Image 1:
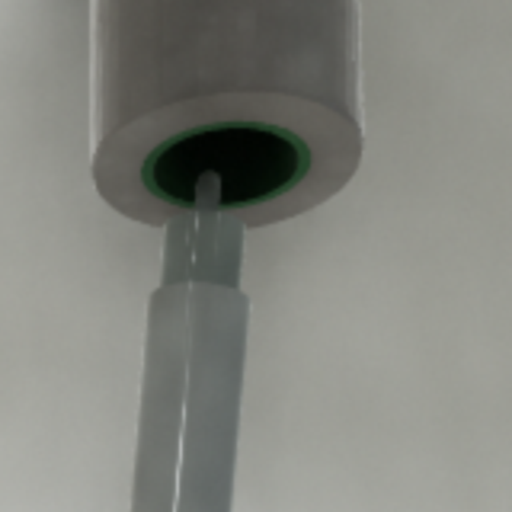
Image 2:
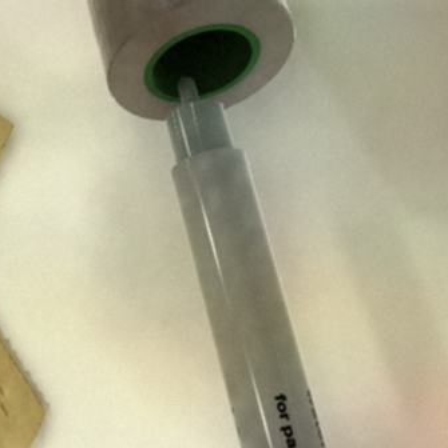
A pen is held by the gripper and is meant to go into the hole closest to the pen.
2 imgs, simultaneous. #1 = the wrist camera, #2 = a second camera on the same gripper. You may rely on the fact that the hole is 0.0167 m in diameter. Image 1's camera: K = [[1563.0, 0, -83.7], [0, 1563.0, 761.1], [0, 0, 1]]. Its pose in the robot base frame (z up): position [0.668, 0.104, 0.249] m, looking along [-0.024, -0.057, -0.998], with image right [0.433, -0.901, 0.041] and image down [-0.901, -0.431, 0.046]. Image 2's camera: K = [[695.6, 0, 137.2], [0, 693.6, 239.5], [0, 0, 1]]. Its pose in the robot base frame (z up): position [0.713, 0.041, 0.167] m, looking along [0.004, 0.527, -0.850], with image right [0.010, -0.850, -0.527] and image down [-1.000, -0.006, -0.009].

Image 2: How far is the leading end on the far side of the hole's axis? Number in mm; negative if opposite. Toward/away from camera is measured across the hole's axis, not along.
-2

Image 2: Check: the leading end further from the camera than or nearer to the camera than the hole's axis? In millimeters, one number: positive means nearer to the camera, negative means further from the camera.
2

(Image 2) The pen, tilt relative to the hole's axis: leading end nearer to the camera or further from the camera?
nearer

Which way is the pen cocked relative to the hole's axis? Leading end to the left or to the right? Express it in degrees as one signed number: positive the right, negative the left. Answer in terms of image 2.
2.3
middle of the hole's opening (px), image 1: (225, 167)
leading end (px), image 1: (209, 171)
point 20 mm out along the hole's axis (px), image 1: (227, 330)
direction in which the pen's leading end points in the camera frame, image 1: [0.10, -0.99, 0.07]
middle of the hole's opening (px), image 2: (202, 65)
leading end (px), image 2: (184, 77)
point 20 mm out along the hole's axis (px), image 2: (237, 171)
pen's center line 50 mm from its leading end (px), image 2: (268, 391)
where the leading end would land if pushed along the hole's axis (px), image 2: (180, 67)
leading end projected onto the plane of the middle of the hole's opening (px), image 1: (209, 154)

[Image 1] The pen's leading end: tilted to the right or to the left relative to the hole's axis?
right

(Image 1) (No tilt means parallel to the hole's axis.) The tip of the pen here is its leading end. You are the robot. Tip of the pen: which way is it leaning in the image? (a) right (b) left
a
